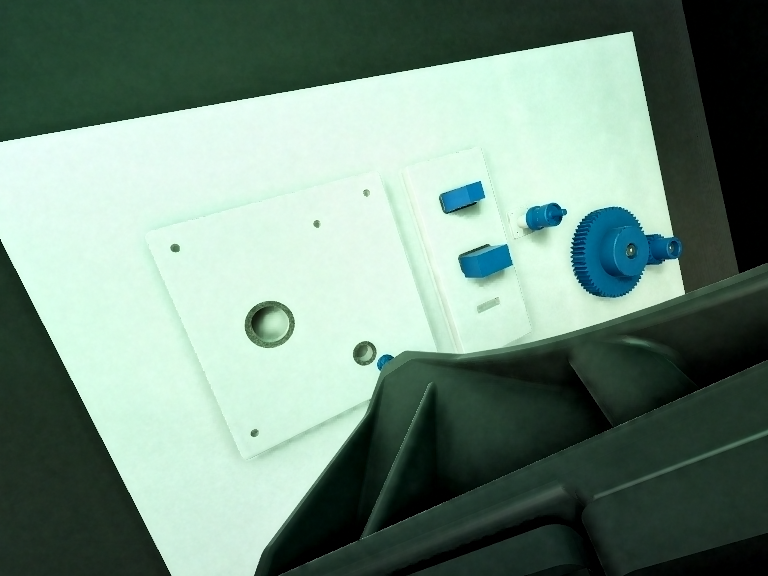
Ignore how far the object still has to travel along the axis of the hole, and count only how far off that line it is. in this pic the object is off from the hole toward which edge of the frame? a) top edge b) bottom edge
a
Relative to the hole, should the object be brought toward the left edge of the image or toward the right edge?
It should be brought toward the left edge.
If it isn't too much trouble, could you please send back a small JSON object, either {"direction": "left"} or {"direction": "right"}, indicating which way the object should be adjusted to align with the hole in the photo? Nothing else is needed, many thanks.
{"direction": "left"}
